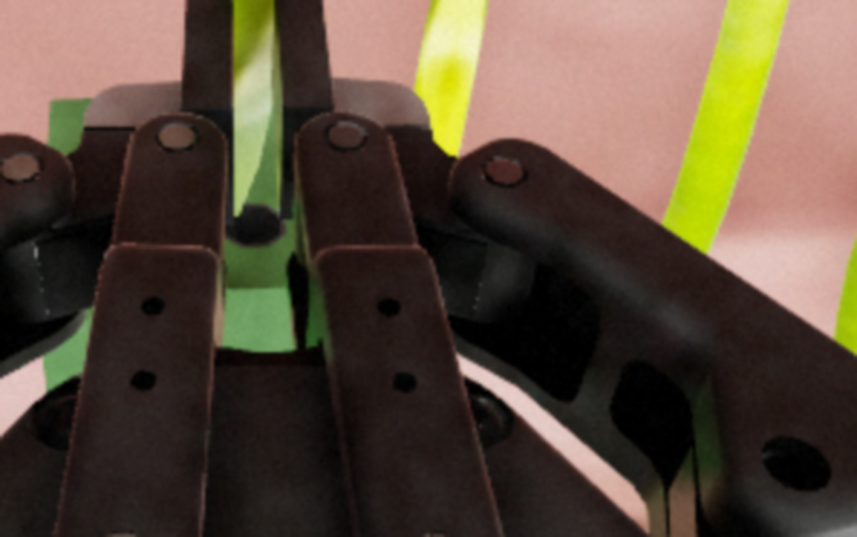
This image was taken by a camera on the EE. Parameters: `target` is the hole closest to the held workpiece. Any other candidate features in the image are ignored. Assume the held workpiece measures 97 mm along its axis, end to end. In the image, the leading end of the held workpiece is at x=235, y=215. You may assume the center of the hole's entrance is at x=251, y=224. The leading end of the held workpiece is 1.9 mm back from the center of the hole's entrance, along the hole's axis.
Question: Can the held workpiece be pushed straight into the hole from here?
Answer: No. Swing the held workpiece's rear end 13 degrees away from the camera, pivoting on its leading end. Move the held workpiece 3 mm right. Then slide it straight in.
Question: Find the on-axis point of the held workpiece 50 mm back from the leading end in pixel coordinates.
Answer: x=246, y=16
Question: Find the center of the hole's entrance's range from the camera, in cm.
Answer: 21.1 cm
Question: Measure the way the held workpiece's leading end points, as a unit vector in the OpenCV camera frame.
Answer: [-0.03, 0.65, 0.76]
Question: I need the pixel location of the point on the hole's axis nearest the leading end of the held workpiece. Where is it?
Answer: x=251, y=216
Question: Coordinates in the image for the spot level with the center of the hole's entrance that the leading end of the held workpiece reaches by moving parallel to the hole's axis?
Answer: x=235, y=222
